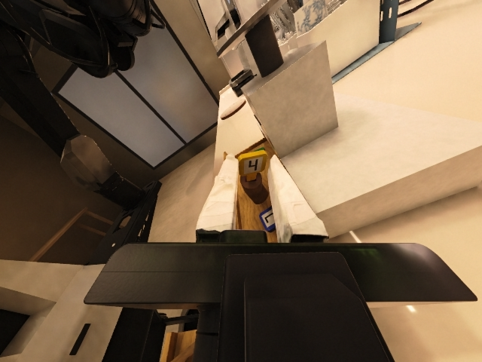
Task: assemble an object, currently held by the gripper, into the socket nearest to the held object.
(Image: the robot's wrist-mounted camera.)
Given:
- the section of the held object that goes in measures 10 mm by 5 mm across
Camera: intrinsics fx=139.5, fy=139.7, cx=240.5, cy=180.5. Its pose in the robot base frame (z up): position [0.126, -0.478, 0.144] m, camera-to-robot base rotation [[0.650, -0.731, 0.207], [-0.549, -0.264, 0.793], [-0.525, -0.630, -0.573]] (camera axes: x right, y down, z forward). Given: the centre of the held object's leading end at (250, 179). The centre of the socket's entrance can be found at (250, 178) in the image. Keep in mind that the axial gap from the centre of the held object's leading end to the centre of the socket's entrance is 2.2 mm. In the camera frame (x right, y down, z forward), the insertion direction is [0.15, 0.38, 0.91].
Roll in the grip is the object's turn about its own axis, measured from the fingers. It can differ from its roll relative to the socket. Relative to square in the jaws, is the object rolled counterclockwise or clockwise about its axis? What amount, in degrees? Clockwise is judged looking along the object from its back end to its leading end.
Can't tell exactly from this view: somewhere between 8 degrees counterclockwise and 36 degrees counterclockwise. A closer look or another angle would help.

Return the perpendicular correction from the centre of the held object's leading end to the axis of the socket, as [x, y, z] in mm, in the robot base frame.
[1.7, 1.2, 0.8]

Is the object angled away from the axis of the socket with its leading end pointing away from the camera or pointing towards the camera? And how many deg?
9 degrees towards

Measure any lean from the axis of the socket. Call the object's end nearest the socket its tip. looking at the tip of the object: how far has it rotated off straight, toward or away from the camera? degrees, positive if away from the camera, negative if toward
-9°

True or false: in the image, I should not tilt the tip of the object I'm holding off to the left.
True

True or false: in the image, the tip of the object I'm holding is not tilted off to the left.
False

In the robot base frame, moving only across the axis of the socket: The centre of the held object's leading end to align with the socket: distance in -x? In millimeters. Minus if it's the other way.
-1.7

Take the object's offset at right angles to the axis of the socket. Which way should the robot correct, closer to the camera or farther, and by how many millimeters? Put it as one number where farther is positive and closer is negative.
+2.2 mm

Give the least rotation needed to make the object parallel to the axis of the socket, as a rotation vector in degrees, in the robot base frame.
[0, -12, -7]

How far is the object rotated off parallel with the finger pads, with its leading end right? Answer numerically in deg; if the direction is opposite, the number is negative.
0

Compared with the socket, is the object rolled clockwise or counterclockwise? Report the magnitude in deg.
Unclear from this view: somewhere between 3 degrees clockwise and 26 degrees counterclockwise. A closer look or another angle would help.
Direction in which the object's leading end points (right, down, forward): [0.00, 0.55, 0.84]
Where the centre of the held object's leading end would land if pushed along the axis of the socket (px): (250, 180)
